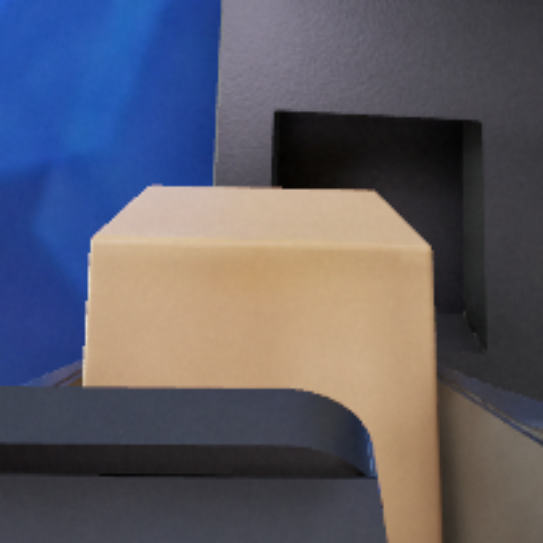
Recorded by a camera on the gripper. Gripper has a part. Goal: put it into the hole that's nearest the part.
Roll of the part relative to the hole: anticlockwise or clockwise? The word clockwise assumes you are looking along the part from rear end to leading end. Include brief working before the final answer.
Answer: Across its leading end, its midline runs from (142, 311) to (379, 318)
Matched to the hole, that would run from (142, 308) to (379, 322)
So it's rolled about 2° anticlockwise
Answer: Anticlockwise

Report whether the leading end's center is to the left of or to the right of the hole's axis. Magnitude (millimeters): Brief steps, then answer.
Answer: Leading end at (260, 315), hole at (375, 226)
Gap along the axis ≈ 31.5 mm
Pushed straight in, it lands at (269, 277)
Its miss has a component of 106.7 px to the left
Scale that way ≈ 3.46 px/mm
Offset = 106.7 / 3.46 = 30.8 mm
Answer: Left, 30.8 mm

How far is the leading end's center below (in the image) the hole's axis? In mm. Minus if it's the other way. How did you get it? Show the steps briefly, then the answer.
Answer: Leading end at (260, 315), hole at (375, 226)
Gap along the axis ≈ 31.5 mm
Pushed straight in, it lands at (269, 277)
Its miss has a component of 54.6 px toward the bottom of the picture
Scale that way ≈ 3.67 px/mm
Offset = 54.6 / 3.67 = 14.9 mm
Answer: 14.9

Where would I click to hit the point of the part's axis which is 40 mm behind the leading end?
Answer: (258, 384)

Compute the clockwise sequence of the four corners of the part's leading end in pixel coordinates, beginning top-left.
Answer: (147, 184), (376, 190), (382, 456), (136, 447)
